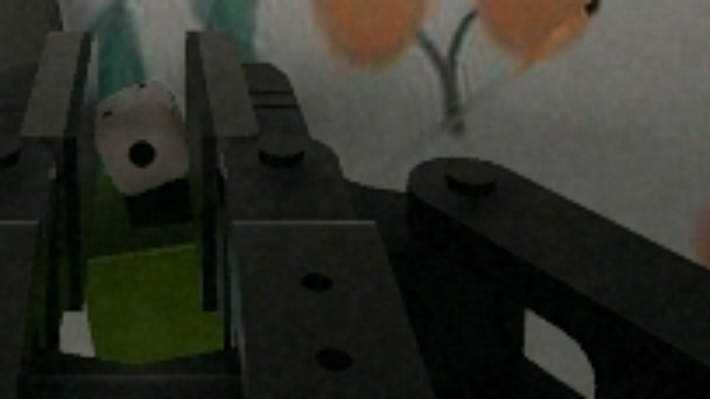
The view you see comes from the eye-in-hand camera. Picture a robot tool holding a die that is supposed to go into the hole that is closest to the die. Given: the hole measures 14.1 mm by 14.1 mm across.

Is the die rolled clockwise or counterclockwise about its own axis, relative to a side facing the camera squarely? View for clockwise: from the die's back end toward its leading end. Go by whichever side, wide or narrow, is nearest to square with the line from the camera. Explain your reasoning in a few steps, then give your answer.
Across its leading end, its midline runs from (123, 186) to (195, 157)
Square to the camera, that would run from (123, 189) to (194, 154)
So it's rolled about 11° clockwise
Final answer: clockwise
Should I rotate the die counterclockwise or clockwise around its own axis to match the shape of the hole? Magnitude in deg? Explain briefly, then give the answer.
Across its leading end, its midline runs from (123, 186) to (195, 157)
Matched to the hole, that would run from (123, 187) to (195, 157)
So it's rolled about 1° clockwise
Final answer: 1° counterclockwise
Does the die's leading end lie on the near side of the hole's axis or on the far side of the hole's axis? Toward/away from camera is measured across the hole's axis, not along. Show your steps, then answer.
Leading end at (159, 172), hole at (172, 200)
Gap along the axis ≈ 3.8 mm
Pushed straight in, it lands at (163, 196)
Its miss has a component of 5.3 px to the far side
Scale that way ≈ 3.13 px/mm
Offset = 5.3 / 3.13 = 1.7 mm
Final answer: far side
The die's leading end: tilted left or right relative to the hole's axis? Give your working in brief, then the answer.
Leading end at (159, 172)
10 mm back along its center line: (131, 112)
If it were straight, that would be at (148, 107)
The difference has a component of 17.7 px left
At about 6.9 px/mm, that's 17.7 / 6.9 = 2.6 mm
Its back end leans asin(2.6 / 10) = 15° that way, so its leading end points right
Final answer: right
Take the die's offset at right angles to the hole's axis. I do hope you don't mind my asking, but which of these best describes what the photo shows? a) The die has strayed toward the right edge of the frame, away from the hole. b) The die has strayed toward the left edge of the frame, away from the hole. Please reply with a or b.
b
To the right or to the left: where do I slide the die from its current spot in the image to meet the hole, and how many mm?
To the right, 1.2 mm
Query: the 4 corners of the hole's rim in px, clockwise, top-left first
(124, 186), (216, 172), (224, 216), (123, 231)
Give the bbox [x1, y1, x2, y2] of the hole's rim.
[123, 172, 224, 231]
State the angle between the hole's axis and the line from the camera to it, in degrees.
64
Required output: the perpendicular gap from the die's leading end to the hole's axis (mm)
2.1
